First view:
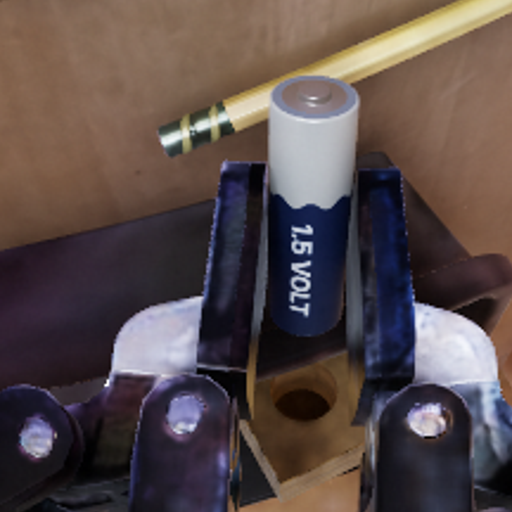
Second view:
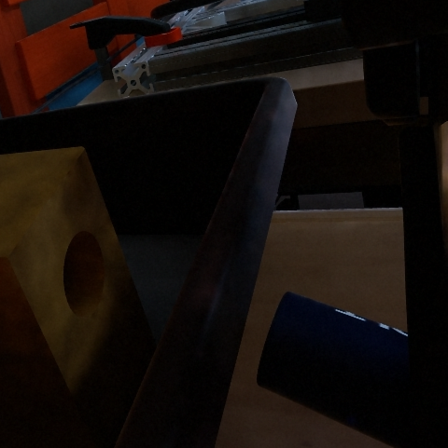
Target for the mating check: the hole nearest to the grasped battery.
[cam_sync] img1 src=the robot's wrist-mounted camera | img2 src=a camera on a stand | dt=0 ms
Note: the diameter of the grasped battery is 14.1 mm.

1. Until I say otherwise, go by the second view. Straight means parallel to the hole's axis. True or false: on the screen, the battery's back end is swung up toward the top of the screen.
False

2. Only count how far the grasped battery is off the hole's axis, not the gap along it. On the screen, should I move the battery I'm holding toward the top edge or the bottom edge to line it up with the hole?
top

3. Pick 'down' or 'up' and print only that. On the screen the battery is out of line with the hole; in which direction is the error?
down

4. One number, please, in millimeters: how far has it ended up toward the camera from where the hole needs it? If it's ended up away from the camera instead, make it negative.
-2.6 mm

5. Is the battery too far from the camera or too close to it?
Too far from the camera, by 2.6 mm.

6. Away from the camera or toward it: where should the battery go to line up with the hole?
Toward it

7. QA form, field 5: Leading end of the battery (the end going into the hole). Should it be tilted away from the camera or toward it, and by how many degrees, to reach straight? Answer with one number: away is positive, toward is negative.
5.2°

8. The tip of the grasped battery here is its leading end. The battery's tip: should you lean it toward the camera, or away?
away
